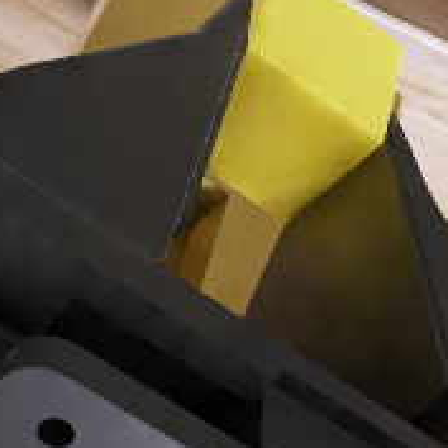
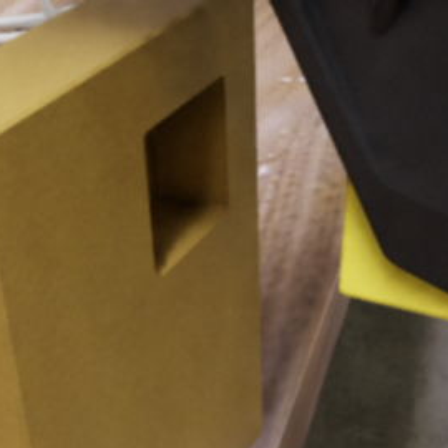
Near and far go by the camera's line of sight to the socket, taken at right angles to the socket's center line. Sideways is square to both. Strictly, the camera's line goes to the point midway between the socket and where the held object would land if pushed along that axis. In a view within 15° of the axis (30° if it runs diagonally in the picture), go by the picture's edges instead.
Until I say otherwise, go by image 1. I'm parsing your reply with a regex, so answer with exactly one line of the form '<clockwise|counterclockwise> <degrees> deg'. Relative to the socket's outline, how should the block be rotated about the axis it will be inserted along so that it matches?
counterclockwise 3 deg
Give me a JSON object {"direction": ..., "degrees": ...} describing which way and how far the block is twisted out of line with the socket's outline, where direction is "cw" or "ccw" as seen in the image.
{"direction": "cw", "degrees": 3}
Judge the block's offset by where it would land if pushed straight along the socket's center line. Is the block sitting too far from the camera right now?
No
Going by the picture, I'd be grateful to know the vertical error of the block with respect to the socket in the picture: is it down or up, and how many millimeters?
Down, 1.6 mm
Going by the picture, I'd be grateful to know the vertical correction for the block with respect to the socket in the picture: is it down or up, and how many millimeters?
Up, 1.6 mm
